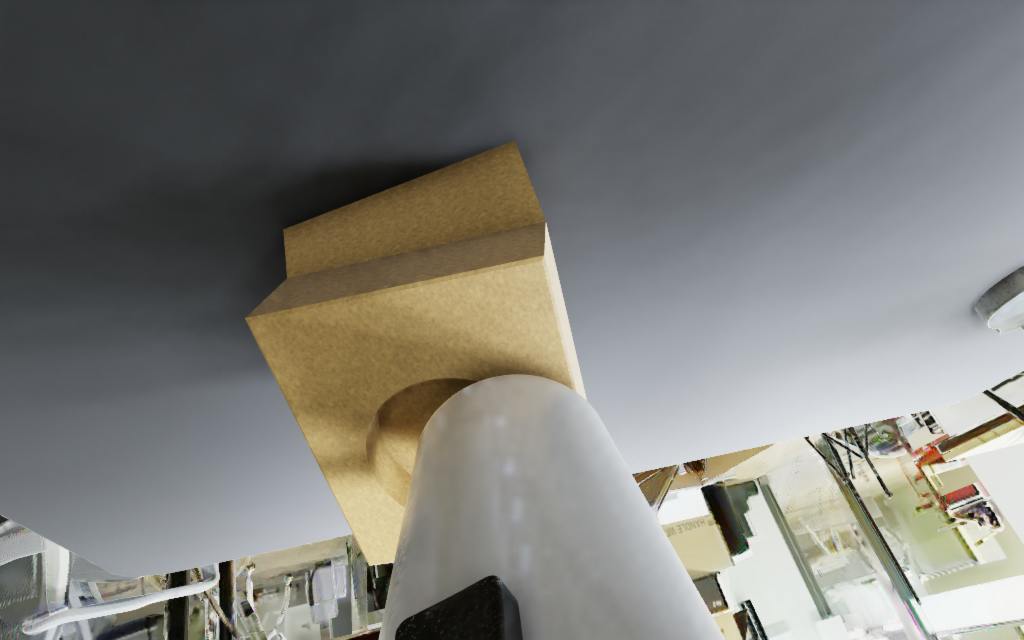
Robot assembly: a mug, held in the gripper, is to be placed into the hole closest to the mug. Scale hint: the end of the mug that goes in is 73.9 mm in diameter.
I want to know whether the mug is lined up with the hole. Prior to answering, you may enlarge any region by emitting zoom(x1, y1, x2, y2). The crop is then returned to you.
zoom(280, 120, 800, 640)
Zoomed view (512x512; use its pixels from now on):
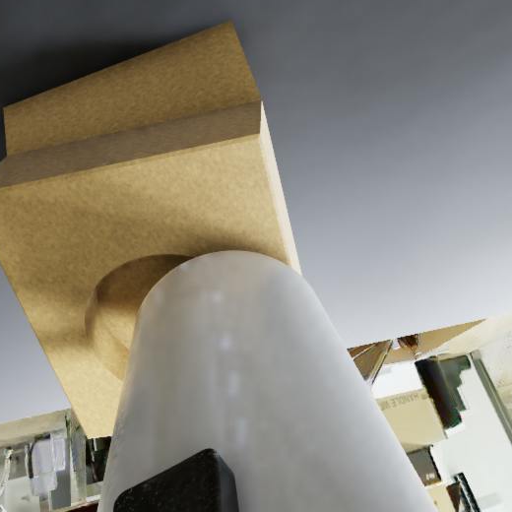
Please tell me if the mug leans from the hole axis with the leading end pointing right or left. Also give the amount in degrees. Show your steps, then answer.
Leading end at [229, 332]
50 mm back along its center line: [244, 428]
If it were straight, that would be at [218, 441]
The difference has a component of 23.2 px right
At about 3.3 px/mm, that's 23.2 / 3.3 = 7.0 mm
Its back end leans asin(7.0 / 50) = 8° that way, so its leading end points left
Final answer: 8 degrees left
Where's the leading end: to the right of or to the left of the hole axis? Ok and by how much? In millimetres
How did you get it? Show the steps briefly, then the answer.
Leading end at [229, 332], hole at [175, 332]
Gap along the axis ≈ 9.1 mm
Pushed straight in, it lands at [230, 317]
Its miss has a component of 51.7 px right
Scale that way ≈ 2.49 px/mm
Offset = 51.7 / 2.49 = 20.8 mm
Final answer: 20.8 mm right
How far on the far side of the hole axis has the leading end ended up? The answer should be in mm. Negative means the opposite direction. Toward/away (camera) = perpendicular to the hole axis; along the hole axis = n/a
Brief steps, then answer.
Leading end at [229, 332], hole at [175, 332]
Gap along the axis ≈ 9.1 mm
Pushed straight in, it lands at [230, 317]
Its miss has a component of 23.5 px to the near side
Scale that way ≈ 1.96 px/mm
Offset = 23.5 / 1.96 = 12.0 mm
Final answer: -12.0
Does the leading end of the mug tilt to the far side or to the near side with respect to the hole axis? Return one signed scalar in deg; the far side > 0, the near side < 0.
7
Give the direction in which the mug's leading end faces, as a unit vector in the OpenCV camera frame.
[-0.09, -0.36, 0.93]
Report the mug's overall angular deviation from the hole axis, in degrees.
11
